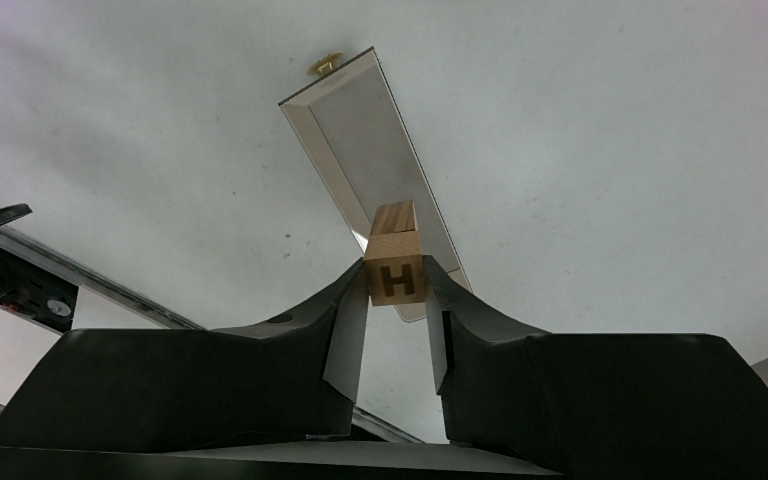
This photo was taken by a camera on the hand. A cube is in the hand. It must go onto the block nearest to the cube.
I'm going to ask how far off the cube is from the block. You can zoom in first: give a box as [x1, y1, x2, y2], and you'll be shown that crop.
[370, 180, 470, 280]
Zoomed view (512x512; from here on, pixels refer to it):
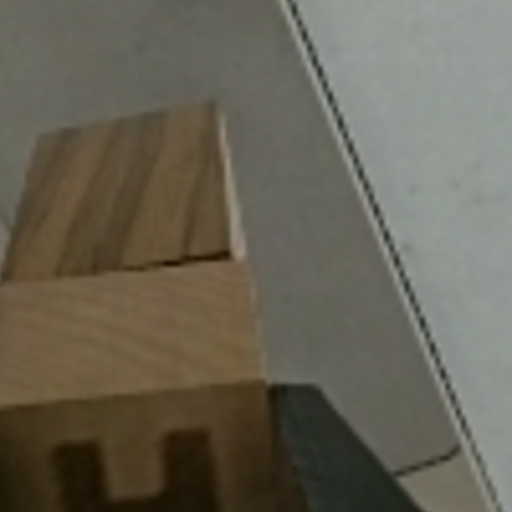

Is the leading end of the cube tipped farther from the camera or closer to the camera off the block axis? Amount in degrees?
Farther, 1 degree

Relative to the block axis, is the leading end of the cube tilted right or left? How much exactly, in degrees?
0 degrees

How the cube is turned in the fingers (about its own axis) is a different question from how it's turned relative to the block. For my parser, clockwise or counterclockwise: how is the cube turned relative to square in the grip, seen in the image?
counterclockwise

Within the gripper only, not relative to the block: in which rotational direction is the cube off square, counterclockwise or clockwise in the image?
Counterclockwise

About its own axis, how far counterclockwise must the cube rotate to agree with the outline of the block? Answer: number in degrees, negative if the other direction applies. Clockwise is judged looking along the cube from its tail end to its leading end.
+4

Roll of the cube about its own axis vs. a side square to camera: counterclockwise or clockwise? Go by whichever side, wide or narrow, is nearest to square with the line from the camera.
Counterclockwise

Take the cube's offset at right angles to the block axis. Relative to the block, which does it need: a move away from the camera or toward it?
away

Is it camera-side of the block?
Yes.

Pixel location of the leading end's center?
[137, 382]

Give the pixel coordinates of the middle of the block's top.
[135, 376]

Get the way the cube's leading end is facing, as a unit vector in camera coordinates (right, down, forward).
[0.06, -0.43, 0.90]

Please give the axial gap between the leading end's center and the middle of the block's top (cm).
0.42 cm

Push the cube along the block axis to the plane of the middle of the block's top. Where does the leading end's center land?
[138, 365]
